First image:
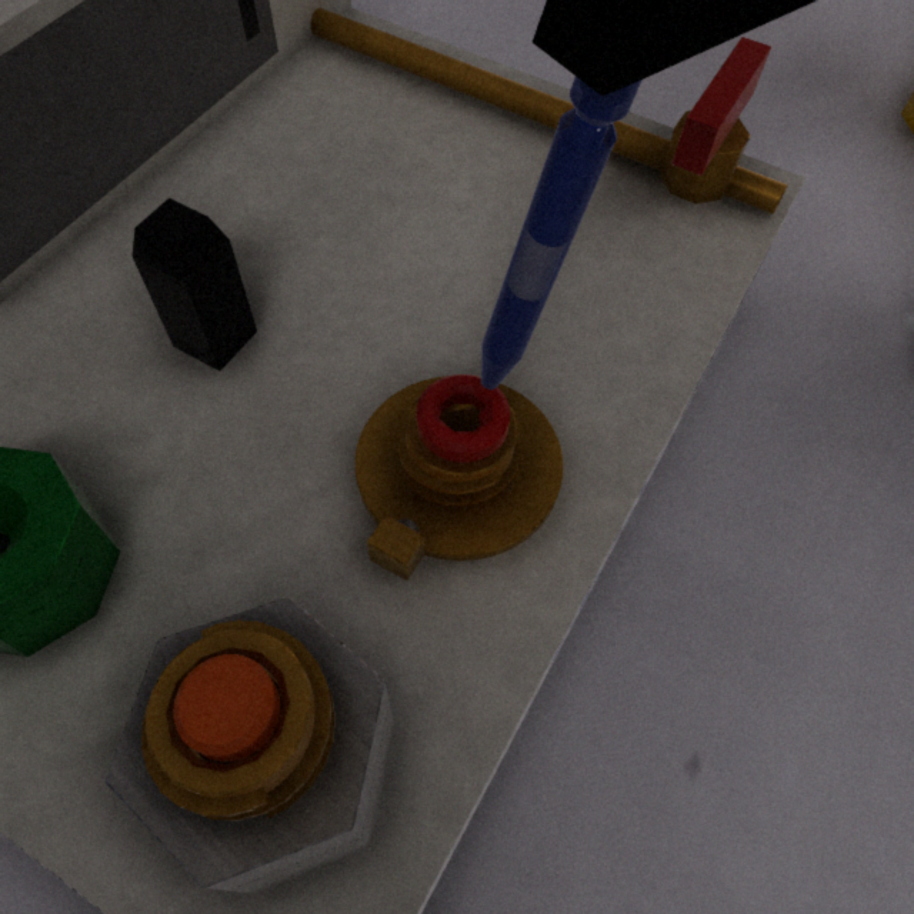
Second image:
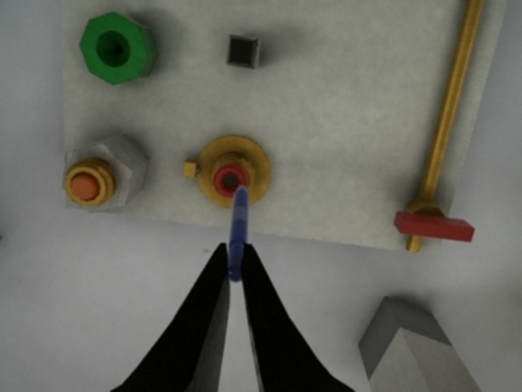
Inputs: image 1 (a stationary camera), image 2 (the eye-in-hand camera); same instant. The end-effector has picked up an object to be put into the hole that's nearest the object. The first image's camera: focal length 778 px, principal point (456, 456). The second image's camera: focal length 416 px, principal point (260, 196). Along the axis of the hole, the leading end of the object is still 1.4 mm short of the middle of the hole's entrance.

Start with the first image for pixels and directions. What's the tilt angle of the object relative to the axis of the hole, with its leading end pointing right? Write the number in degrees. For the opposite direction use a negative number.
-9.2
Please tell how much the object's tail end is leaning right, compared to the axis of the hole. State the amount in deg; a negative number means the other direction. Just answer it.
9.2
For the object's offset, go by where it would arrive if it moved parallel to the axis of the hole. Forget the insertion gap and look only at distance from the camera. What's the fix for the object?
Move it toward the camera.
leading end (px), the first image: (489, 382)
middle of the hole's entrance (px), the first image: (463, 408)
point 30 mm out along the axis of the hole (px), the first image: (470, 301)
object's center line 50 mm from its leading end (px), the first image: (569, 176)
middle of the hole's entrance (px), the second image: (229, 182)
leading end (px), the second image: (242, 187)
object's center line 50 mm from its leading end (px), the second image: (238, 236)
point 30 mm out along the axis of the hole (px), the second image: (222, 199)
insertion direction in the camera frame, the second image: [0.04, -0.30, 0.95]
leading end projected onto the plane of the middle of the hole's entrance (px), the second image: (242, 186)
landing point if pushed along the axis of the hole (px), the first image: (488, 386)
